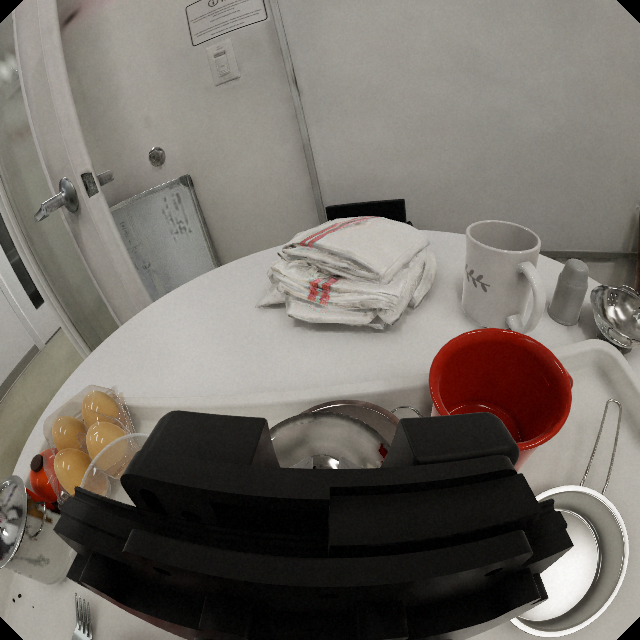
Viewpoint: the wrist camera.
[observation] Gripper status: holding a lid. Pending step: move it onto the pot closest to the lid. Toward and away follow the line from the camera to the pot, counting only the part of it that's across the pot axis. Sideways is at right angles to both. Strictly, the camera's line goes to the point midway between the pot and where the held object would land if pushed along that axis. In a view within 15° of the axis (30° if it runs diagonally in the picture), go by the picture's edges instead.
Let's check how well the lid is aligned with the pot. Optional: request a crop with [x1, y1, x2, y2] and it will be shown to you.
[140, 280, 500, 640]
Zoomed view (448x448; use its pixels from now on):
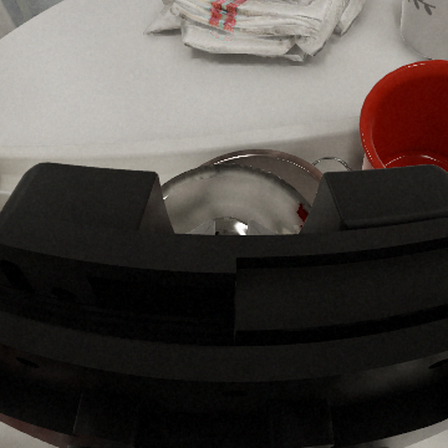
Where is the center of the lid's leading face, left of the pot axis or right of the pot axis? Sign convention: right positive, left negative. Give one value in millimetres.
-15
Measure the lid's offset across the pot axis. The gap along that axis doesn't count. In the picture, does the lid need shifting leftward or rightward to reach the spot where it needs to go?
It needs shifting rightward.
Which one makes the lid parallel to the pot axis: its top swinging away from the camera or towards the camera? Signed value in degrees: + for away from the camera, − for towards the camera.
12
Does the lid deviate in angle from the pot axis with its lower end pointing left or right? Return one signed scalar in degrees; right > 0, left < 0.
-7
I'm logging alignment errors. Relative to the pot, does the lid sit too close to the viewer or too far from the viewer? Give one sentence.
It sits too close to the viewer.
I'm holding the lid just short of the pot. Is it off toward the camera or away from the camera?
It's off toward the camera.
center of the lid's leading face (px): (226, 252)
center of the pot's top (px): (248, 225)
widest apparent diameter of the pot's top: 192 px
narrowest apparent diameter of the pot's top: 166 px
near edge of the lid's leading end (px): (264, 343)
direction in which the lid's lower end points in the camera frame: [0.01, 0.68, 0.73]
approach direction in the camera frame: [0.19, 0.77, 0.61]
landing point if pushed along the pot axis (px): (232, 263)
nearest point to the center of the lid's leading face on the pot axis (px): (243, 212)
